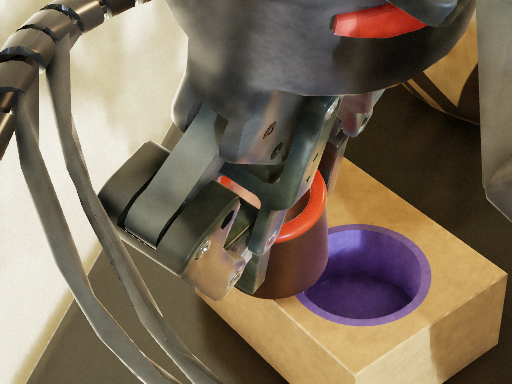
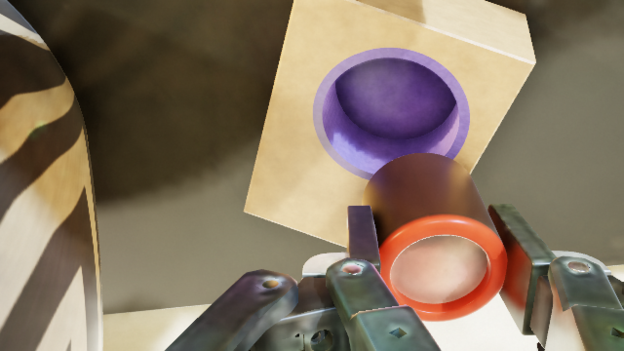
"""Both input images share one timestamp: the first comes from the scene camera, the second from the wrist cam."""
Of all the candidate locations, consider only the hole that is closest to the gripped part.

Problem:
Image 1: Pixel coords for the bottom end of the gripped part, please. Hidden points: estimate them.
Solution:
(273, 252)
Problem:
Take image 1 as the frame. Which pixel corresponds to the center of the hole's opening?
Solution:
(359, 272)
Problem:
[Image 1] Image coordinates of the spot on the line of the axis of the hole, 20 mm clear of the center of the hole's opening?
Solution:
(359, 230)
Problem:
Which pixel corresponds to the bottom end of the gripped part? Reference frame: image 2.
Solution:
(418, 202)
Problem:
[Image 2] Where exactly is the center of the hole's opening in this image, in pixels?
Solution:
(389, 121)
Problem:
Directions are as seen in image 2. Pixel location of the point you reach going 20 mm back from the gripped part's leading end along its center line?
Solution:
(427, 239)
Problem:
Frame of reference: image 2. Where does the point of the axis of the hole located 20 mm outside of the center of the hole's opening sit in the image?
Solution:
(381, 157)
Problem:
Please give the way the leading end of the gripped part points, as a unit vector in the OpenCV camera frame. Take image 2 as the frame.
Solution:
[0.03, -0.51, 0.86]
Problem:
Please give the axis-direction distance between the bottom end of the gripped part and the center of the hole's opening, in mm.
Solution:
5.0
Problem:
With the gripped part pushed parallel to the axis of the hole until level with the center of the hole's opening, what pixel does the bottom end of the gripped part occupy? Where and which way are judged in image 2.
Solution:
(419, 193)
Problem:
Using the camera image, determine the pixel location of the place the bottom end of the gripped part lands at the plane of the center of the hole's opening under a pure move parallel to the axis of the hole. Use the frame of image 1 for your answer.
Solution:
(273, 262)
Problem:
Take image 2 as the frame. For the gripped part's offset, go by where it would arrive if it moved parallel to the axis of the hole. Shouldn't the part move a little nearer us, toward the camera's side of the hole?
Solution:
Yes
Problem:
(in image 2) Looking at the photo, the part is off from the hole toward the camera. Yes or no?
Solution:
No
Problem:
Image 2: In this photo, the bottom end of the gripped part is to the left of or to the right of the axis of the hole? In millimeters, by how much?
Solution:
13.4 mm right
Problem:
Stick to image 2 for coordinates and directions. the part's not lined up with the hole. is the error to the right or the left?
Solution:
to the right
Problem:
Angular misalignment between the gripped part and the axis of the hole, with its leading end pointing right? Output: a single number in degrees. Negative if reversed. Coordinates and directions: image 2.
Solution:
-11
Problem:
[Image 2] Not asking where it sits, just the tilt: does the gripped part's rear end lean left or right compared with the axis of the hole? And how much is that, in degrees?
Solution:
11 deg right
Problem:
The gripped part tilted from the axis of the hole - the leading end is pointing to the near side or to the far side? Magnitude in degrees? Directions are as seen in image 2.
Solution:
7 deg to the far side
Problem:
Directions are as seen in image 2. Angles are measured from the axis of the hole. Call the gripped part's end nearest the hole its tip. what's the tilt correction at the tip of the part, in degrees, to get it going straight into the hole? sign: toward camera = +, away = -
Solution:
+7°
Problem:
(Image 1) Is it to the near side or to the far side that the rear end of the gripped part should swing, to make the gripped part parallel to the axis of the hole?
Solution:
Far side
